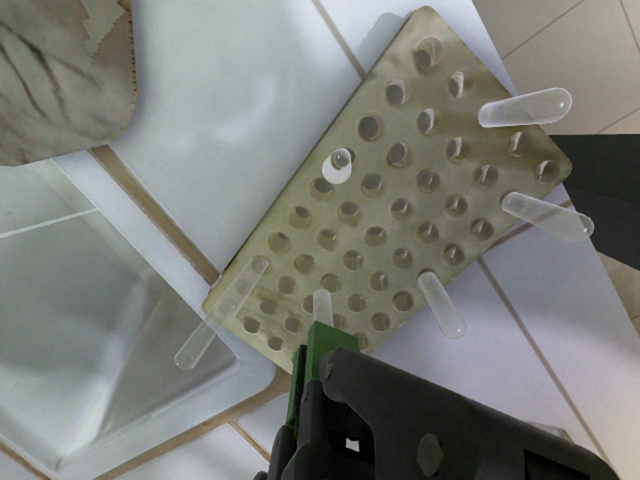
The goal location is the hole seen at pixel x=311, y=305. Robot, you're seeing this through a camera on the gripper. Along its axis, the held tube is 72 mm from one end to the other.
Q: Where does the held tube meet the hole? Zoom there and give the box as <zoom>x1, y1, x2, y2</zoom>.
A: <zoom>270, 250, 370, 350</zoom>
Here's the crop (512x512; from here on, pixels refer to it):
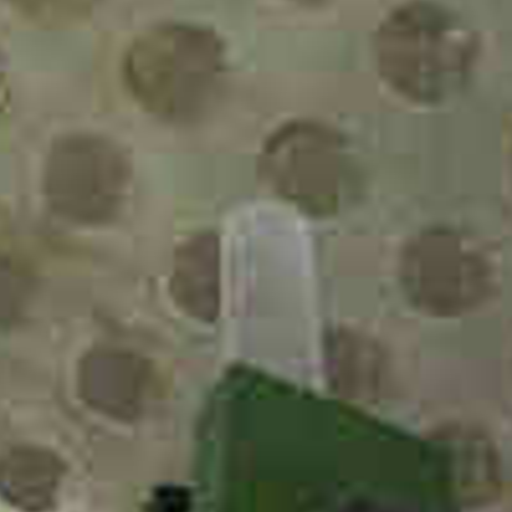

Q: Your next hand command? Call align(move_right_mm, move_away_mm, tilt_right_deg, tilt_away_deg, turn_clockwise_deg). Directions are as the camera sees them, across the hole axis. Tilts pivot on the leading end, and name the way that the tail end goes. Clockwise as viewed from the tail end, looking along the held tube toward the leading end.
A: align(-5.0, 9.3, -7, 1, 0)
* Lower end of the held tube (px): [264, 235]
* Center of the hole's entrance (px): [214, 284]
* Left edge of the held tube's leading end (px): [219, 229]
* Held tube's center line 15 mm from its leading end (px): [268, 303]
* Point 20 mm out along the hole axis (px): [194, 378]
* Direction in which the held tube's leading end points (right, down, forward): [-0.03, -0.35, 0.94]
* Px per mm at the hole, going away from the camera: 6.6
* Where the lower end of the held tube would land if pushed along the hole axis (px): [265, 230]
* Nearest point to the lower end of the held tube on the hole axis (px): [213, 289]
